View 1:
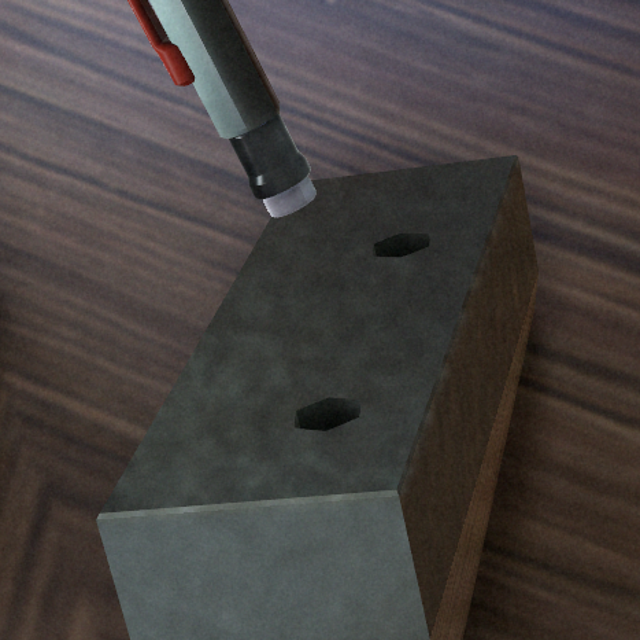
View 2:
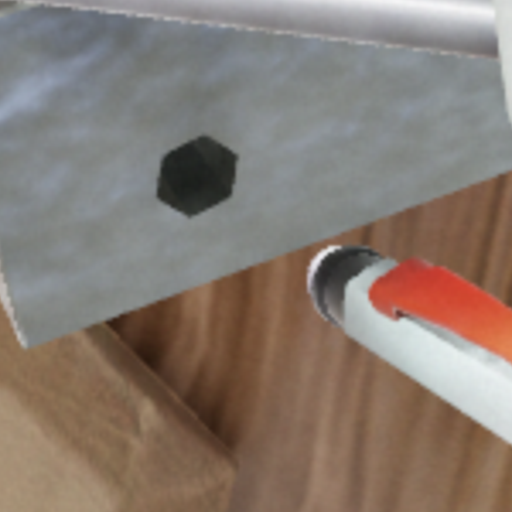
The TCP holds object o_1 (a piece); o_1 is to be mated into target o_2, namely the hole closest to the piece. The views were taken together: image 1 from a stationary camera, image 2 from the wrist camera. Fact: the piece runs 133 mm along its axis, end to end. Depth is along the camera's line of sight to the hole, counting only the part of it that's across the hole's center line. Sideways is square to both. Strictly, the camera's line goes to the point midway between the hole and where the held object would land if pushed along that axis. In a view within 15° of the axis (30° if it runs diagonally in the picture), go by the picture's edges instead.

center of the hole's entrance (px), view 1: (327, 413)
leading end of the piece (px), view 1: (295, 206)
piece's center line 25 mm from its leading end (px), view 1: (201, 25)
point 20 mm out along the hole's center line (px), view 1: (294, 270)
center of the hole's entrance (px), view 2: (197, 176)
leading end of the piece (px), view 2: (336, 277)
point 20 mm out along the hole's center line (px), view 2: (260, 265)
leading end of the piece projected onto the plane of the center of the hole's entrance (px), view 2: (247, 160)
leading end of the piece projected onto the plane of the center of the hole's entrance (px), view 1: (337, 393)
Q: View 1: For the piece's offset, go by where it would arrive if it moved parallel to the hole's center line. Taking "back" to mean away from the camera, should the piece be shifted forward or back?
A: forward
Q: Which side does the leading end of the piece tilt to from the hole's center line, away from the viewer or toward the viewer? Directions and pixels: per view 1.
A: toward
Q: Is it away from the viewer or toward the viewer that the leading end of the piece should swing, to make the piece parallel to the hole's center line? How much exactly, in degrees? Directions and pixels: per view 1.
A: away, 7.8 degrees
